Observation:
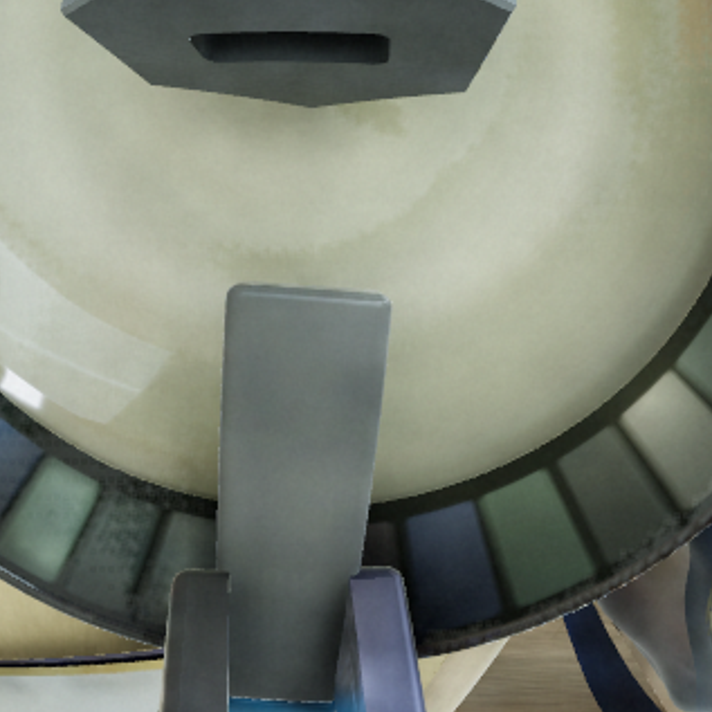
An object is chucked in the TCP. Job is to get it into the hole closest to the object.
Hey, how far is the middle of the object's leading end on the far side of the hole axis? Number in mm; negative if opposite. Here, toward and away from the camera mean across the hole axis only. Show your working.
Leading end at (309, 286), hole at (291, 47)
Gap along the axis ≈ 23.6 mm
Pushed straight in, it lands at (321, 81)
Its miss has a component of 31.9 px away from the camera
Scale that way ≈ 3.22 px/mm
Offset = 31.9 / 3.22 = 9.9 mm
Answer: 9.9
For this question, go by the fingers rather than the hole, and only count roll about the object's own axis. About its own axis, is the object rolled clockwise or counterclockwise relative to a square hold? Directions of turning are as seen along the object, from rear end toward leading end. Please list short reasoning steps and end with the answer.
Across its leading end, its midline runs from (228, 281) to (390, 292)
Square in the fingers, that would run from (227, 281) to (388, 291)
So it's rolled about 5° counterclockwise
Answer: counterclockwise
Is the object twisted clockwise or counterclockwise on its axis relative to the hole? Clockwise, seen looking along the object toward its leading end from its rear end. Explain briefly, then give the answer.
Across its leading end, its midline runs from (228, 281) to (390, 292)
Matched to the hole, that would run from (230, 280) to (391, 293)
So it's rolled about 7° clockwise
Answer: clockwise
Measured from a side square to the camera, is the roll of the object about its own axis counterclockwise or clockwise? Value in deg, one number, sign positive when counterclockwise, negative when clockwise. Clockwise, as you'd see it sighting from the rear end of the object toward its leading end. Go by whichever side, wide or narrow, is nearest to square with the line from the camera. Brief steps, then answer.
Across its leading end, its midline runs from (228, 281) to (390, 292)
Square to the camera, that would run from (228, 280) to (390, 293)
So it's rolled about 2° clockwise
Answer: -2
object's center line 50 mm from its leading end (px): (281, 640)
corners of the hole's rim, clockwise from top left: (184, 34), (392, 34), (388, 65), (207, 62)
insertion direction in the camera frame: [0.06, -0.99, -0.11]
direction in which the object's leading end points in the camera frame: [0.07, -0.98, -0.16]
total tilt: 3°
